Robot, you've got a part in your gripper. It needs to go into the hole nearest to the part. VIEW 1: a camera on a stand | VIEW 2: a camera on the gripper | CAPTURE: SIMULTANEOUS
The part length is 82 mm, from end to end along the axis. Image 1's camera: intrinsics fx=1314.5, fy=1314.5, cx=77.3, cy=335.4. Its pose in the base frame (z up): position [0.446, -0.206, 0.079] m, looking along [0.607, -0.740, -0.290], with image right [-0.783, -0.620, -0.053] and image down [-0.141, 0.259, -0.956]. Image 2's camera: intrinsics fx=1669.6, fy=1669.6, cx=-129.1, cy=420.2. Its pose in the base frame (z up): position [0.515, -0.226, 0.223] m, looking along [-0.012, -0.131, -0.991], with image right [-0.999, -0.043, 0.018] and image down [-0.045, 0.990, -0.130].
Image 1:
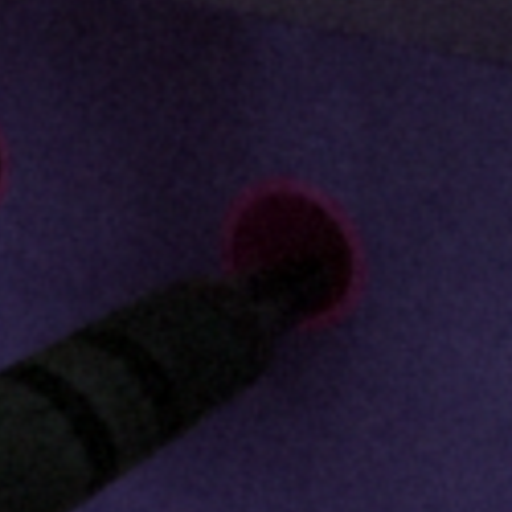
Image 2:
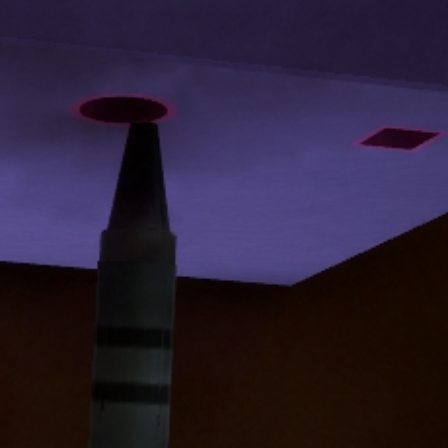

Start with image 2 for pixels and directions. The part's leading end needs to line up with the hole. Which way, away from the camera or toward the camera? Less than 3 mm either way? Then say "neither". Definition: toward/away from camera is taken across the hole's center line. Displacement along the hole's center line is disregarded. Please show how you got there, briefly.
Image 2: leading end at [144, 119], hole at [123, 110]
Image 1: leading end at [316, 273], hole at [290, 257]
Let g be the gap along the axis, d the offset away from image 2's camera, and s the offset to the right in image 2
s ≈ 2.1 mm
In image 2 it looks 0.9 mm out along the axis: 0.95 g + 0.31 d = 0.9
In image 1 it looks 1.6 mm across the axis (down is positive): 0.96 d + 0.29 s = 1.6
Solving: g = 0.6 mm, d = 1.0 mm
=> neither
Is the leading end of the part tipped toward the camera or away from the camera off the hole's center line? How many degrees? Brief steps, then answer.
If it were straight, the part would be seen about 72° from end-on
It's seen about 77° from end-on
Its back end leans 77 - 72 = 5° away from the camera, so its leading end points toward the camera
=> 5° toward
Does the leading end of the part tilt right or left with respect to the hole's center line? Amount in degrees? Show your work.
Leading end at [144, 119]
30 mm back along its center line: [129, 409]
If it were straight, that would be at [137, 406]
The difference has a component of 7.8 px left
At about 9.96 px/mm, that's 7.8 / 9.96 = 0.8 mm
Its back end leans asin(0.8 / 30) = 2° that way, so its leading end points right
=> 2° right
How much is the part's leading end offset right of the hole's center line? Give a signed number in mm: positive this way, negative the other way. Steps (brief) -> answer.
Leading end at [144, 119], hole at [123, 110]
Gap along the axis ≈ 0.6 mm
Pushed straight in, it lands at [144, 113]
Its miss has a component of 21.1 px right
Scale that way ≈ 9.83 px/mm
Offset = 21.1 / 9.83 = 2.1 mm
=> +2.1
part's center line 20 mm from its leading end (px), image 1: [136, 385]
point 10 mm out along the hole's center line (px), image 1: [208, 293]
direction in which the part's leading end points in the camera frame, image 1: [0.62, -0.34, 0.70]
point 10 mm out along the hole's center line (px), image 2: [121, 205]
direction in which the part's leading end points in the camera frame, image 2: [0.06, -1.00, 0.04]
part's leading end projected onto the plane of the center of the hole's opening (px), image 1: [321, 271]
